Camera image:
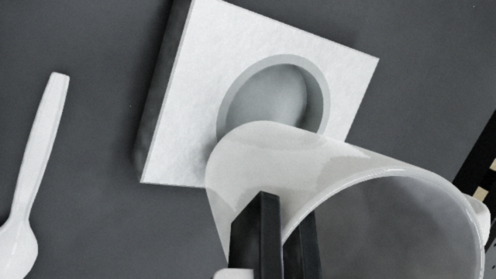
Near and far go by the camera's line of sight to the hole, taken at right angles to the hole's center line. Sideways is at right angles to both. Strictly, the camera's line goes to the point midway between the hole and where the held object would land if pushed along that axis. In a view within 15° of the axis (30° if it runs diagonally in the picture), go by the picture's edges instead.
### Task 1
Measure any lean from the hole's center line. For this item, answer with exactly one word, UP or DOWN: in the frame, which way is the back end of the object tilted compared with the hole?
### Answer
UP
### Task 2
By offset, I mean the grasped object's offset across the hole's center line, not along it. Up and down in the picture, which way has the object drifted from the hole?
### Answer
Down
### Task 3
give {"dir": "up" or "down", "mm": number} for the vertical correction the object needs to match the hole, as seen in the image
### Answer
{"dir": "up", "mm": 33.9}
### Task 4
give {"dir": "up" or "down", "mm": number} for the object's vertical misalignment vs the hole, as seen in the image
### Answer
{"dir": "down", "mm": 33.9}
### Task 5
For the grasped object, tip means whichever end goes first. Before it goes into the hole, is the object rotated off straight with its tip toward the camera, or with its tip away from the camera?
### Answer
It's rotated with its tip away from the camera.
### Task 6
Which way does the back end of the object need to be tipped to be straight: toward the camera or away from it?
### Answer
The back end needs to be tipped away from the camera.
